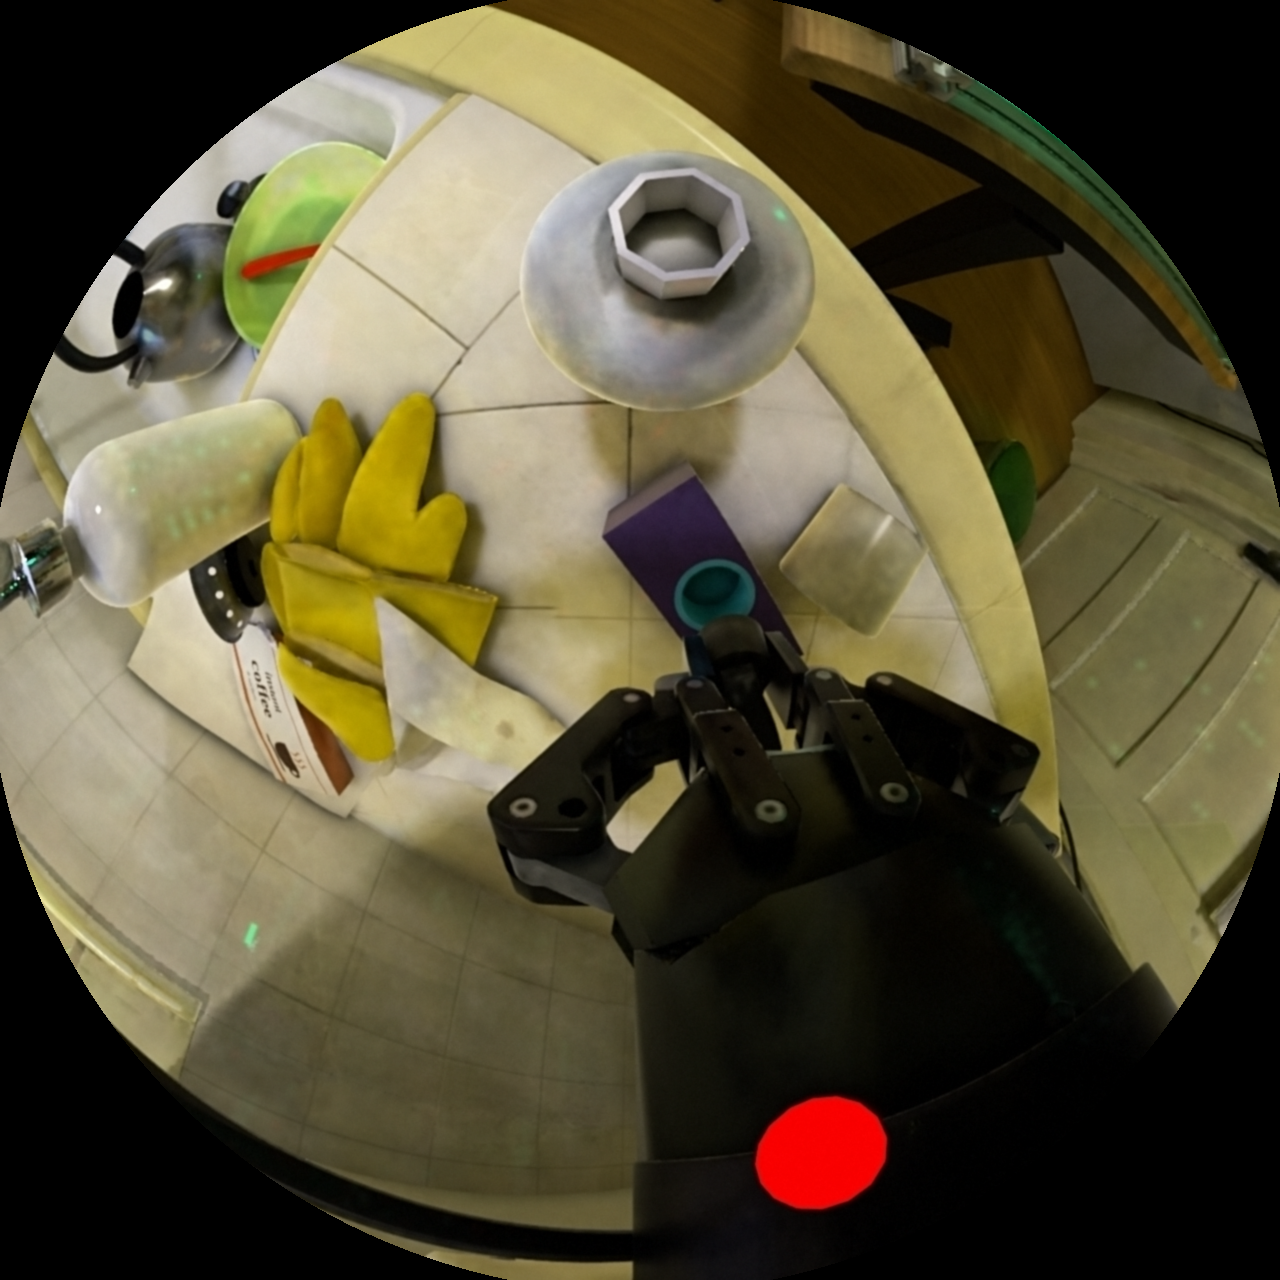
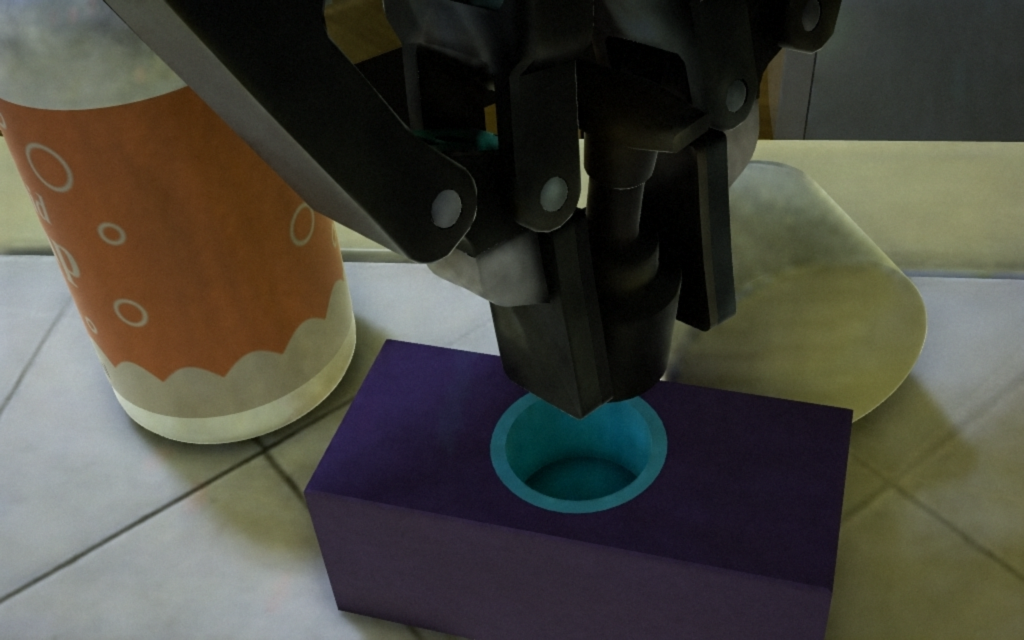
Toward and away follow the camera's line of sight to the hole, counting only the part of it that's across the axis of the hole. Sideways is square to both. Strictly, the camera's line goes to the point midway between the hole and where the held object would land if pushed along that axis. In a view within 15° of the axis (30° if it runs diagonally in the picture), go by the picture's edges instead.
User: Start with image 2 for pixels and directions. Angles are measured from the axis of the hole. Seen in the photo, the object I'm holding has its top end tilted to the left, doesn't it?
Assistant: No
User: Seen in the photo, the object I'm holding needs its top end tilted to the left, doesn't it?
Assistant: Yes
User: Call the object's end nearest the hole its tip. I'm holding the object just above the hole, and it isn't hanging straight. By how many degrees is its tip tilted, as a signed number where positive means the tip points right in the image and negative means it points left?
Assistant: -7°
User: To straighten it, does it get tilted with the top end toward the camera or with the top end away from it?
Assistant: Top away
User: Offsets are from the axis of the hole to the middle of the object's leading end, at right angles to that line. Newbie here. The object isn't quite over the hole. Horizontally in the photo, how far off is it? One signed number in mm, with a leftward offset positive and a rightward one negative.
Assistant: -4 mm
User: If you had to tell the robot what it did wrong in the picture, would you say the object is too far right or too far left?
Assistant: I'd say it's too far right.
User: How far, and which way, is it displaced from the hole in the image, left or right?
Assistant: 4 mm right
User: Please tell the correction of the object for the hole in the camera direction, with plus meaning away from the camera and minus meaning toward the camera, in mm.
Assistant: +2 mm
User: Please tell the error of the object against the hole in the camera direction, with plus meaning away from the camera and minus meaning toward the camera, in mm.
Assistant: -2 mm
